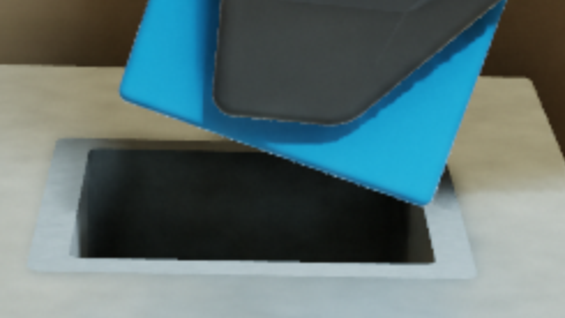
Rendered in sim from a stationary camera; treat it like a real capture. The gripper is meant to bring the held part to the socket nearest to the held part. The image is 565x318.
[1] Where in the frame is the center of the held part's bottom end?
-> [287, 117]

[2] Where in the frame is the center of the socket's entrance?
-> [252, 203]

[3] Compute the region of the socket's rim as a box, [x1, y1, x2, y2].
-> [67, 148, 436, 265]

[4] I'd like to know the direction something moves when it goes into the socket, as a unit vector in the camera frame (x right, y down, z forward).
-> [-0.05, 0.96, 0.26]

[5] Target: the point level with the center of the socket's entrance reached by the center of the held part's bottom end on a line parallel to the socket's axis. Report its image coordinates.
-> [284, 201]

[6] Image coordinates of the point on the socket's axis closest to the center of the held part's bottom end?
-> [254, 119]

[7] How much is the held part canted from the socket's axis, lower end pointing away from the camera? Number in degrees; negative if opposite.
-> -1

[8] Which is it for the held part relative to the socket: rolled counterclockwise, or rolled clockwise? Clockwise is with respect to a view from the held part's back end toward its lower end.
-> Clockwise

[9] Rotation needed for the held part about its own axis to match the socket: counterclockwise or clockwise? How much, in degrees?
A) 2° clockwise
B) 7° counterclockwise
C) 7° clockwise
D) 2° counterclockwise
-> B

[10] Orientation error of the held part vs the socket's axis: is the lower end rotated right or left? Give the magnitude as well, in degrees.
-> Left, 17°

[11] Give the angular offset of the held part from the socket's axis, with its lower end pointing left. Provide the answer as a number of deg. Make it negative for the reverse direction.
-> +17

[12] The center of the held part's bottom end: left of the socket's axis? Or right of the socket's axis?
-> Right

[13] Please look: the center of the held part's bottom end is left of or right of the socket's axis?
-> Right

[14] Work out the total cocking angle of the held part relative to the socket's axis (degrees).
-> 17°
